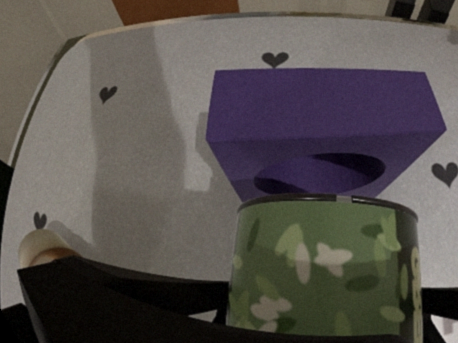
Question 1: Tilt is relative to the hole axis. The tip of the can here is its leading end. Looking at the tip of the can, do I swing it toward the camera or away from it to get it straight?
Toward

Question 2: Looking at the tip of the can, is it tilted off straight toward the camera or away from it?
Away

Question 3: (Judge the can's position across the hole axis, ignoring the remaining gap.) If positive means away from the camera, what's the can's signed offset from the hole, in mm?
-33.3 mm

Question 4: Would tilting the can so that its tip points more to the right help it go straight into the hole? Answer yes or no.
no

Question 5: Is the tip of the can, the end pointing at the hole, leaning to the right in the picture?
Yes
